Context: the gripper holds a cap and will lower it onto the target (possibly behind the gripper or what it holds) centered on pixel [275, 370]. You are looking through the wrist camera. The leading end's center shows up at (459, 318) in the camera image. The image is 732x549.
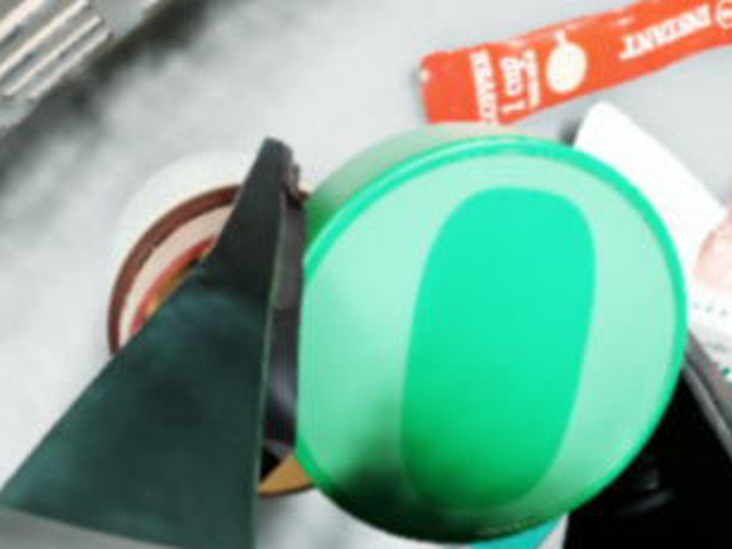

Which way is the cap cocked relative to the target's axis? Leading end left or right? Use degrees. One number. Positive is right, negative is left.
9.3

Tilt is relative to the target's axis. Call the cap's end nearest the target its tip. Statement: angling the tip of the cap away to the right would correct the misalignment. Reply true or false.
false

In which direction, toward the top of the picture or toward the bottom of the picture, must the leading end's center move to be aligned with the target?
Down

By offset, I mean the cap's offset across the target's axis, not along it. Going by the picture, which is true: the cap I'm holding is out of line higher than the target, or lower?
higher

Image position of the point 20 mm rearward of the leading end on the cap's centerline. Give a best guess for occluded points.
(499, 362)

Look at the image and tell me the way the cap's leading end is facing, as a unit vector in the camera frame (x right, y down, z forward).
[-0.33, -0.19, 0.92]

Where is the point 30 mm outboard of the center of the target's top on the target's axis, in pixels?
(317, 447)

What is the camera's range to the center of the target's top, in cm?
13.8 cm

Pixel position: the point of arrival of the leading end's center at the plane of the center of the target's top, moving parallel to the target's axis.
(411, 281)

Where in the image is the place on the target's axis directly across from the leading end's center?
(304, 423)

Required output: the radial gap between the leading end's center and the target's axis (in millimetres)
32 mm
